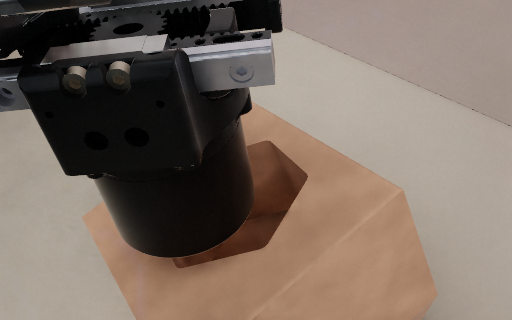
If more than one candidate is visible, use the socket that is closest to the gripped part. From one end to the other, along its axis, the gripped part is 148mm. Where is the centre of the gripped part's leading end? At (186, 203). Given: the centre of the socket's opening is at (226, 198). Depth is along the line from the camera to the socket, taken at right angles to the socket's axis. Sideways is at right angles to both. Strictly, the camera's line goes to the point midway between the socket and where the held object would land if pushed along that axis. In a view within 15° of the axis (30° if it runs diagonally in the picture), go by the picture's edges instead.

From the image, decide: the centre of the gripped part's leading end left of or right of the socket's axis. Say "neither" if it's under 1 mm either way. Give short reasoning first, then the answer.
Leading end at (186, 203), socket at (226, 198)
Gap along the axis ≈ 6.2 mm
Pushed straight in, it lands at (194, 215)
Its miss has a component of 36.1 px left
Scale that way ≈ 2.83 px/mm
Offset = 36.1 / 2.83 = 12.8 mm
So: Left
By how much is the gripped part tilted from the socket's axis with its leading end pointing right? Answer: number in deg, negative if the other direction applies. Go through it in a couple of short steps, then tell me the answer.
Leading end at (186, 203)
50 mm back along its center line: (146, 85)
If it were straight, that would be at (106, 92)
The difference has a component of 37.5 px right
At about 3.48 px/mm, that's 37.5 / 3.48 = 10.8 mm
Its back end leans asin(10.8 / 50) = 12° that way, so its leading end points left
So: -12
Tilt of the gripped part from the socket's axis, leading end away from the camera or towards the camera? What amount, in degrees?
Away, 9°
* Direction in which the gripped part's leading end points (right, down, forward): [0.14, 0.74, 0.66]
